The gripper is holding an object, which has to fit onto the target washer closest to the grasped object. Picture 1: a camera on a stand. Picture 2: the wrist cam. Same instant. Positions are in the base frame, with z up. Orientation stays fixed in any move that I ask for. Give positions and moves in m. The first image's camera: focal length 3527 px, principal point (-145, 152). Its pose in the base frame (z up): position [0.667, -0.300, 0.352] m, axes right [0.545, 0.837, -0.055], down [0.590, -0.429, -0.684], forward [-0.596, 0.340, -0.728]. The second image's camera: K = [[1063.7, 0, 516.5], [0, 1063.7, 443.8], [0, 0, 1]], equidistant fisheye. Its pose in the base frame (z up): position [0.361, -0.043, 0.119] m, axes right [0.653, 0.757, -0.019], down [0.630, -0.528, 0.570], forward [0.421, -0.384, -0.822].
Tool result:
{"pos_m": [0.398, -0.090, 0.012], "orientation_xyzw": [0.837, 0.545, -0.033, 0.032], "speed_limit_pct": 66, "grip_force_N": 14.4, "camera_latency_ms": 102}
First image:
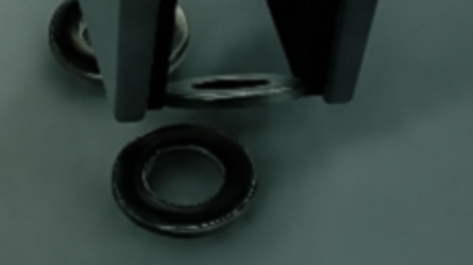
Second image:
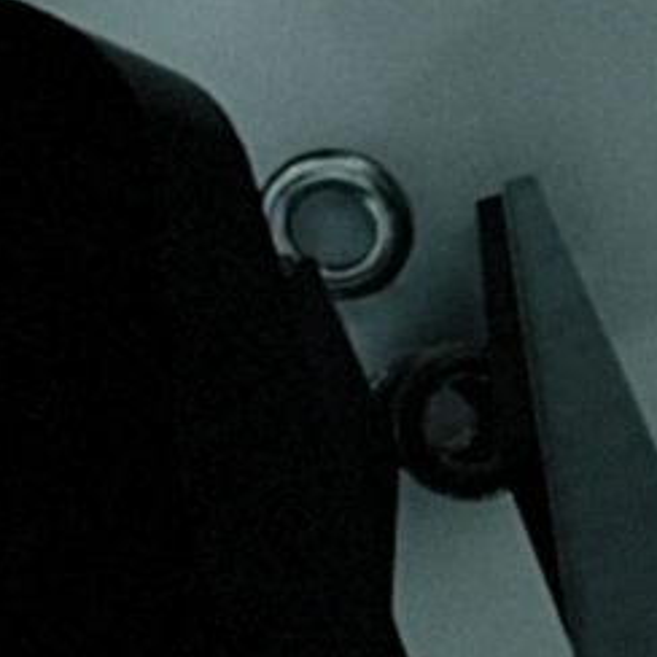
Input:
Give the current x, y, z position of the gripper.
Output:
[0.398, -0.090, 0.012]

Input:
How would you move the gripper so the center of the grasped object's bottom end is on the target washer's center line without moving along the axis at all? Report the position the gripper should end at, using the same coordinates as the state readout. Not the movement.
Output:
[0.399, -0.098, 0.012]
